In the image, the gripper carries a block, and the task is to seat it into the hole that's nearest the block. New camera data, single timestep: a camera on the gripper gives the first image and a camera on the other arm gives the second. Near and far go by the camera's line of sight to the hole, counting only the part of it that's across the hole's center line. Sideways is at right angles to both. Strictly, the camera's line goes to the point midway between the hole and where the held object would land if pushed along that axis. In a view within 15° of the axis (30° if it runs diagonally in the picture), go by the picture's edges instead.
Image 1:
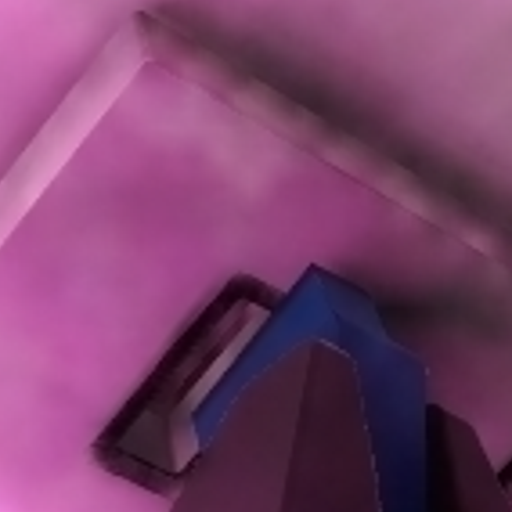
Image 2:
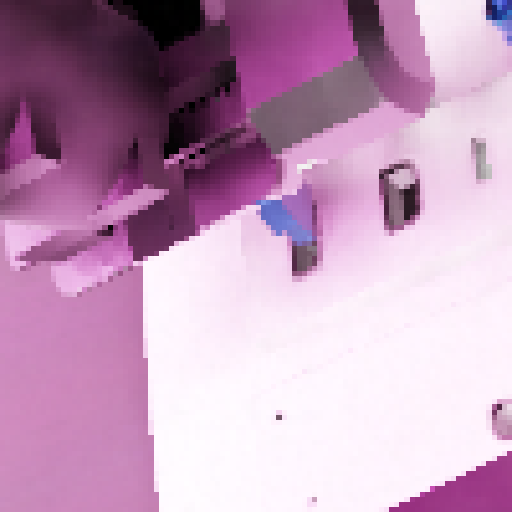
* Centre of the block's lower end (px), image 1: (279, 353)
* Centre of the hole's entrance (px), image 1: (208, 390)
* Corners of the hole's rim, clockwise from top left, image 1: (240, 295), (307, 331), (178, 481), (111, 449)
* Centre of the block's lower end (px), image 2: (306, 216)
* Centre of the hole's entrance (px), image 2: (304, 241)
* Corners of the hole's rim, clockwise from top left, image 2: (292, 218), (311, 208), (316, 265), (297, 274)
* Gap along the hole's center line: 1 mm
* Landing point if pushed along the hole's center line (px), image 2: (308, 218)
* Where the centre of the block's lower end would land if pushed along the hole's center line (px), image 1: (276, 345)

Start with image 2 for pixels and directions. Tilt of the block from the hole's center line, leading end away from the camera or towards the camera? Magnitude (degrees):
1° towards

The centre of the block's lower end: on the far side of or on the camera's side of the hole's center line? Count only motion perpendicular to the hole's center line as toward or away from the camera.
Far side
